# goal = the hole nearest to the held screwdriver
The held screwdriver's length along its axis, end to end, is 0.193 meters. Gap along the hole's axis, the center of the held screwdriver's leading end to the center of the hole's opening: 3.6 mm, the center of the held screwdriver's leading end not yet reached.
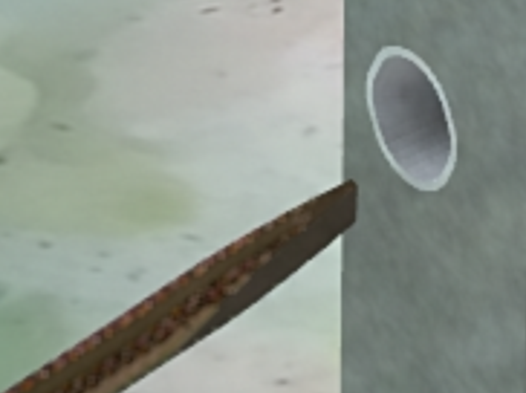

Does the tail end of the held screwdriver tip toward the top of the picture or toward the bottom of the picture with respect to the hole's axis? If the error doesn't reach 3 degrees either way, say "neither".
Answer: down
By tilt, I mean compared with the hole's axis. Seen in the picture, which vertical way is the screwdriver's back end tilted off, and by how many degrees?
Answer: Down, 9°
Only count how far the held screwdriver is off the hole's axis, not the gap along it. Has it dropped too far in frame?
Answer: Yes
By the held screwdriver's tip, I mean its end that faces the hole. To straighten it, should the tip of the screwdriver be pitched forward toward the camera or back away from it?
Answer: The tip should be pitched back away from the camera.
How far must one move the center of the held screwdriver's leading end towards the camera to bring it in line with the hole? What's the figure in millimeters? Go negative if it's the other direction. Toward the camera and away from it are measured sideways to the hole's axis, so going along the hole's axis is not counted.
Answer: 7
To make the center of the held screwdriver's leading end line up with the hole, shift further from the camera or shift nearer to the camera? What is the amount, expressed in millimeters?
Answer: nearer, 7 mm
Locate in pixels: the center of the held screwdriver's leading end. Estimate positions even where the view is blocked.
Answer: x=353, y=200
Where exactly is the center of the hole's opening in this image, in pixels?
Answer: x=411, y=118
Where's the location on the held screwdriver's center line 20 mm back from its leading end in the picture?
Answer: x=159, y=328
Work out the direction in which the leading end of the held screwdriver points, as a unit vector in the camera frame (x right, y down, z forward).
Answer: [0.74, -0.51, 0.44]
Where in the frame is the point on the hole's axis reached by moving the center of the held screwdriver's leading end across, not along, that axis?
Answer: x=376, y=133
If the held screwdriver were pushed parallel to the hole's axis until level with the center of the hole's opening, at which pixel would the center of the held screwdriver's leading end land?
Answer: x=388, y=184
